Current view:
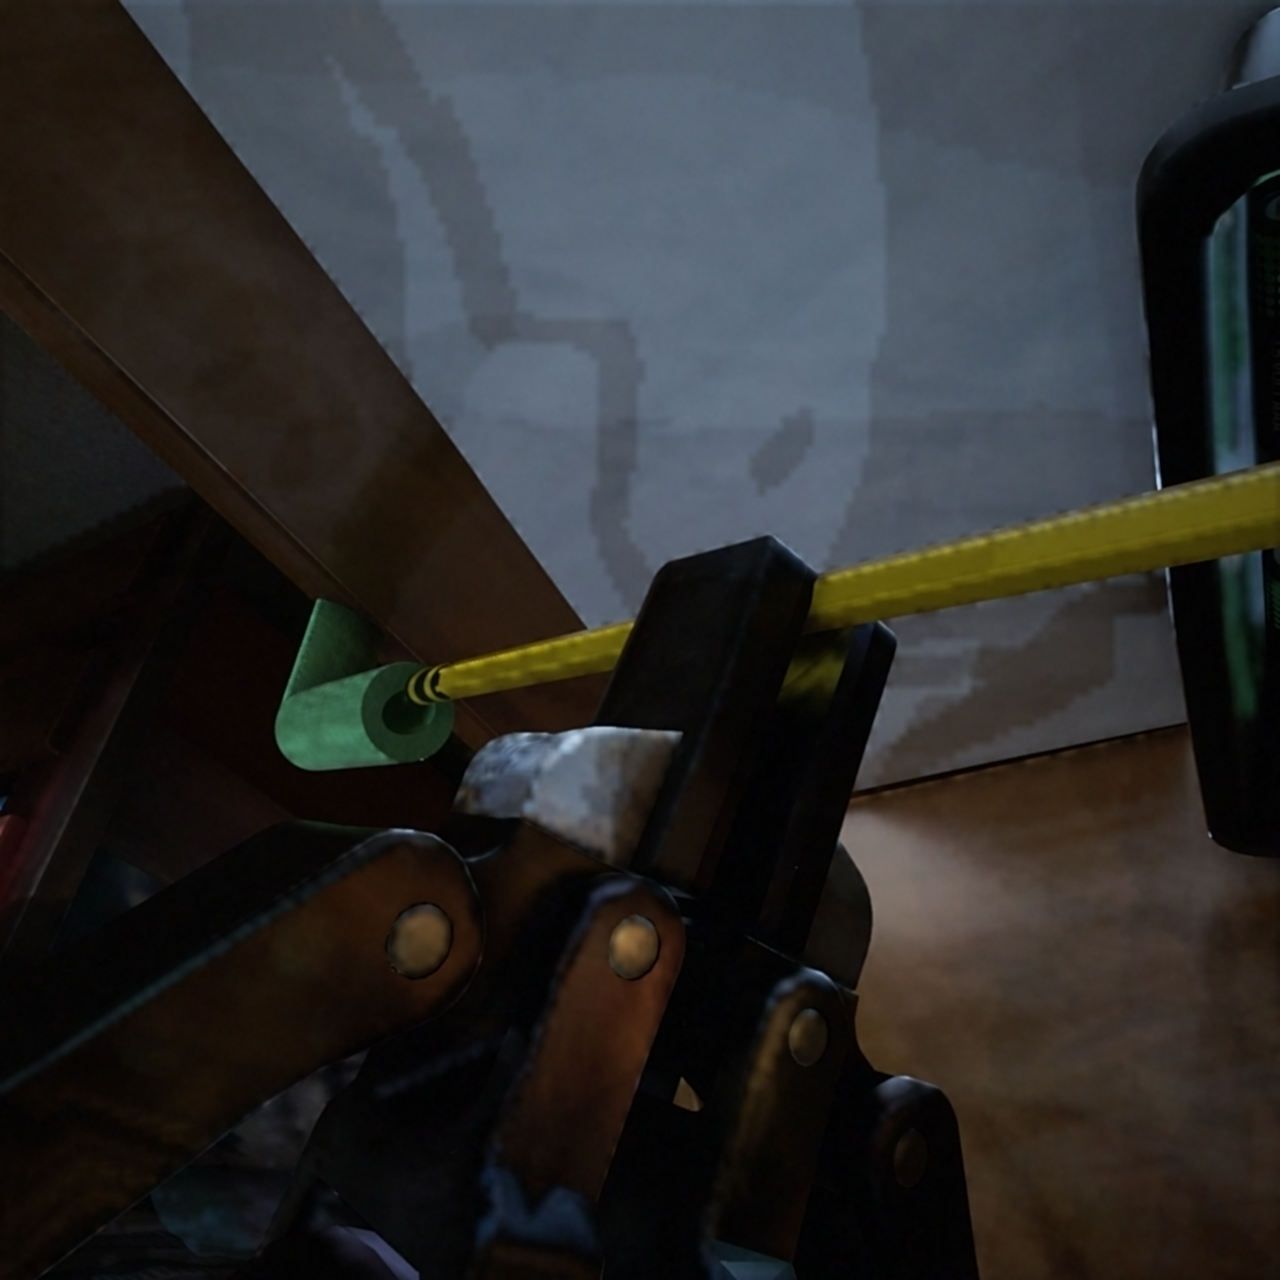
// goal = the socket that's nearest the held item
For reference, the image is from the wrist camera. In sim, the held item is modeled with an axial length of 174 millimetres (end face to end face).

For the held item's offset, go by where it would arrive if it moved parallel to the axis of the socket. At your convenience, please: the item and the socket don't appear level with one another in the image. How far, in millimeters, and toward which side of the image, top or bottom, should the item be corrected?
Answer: Toward the bottom, 3.6 mm

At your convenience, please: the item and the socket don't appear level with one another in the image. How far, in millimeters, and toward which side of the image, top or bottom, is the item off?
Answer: Toward the top, 3.6 mm

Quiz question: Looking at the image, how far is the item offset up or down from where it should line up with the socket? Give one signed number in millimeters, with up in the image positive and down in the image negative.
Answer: +3.6 mm
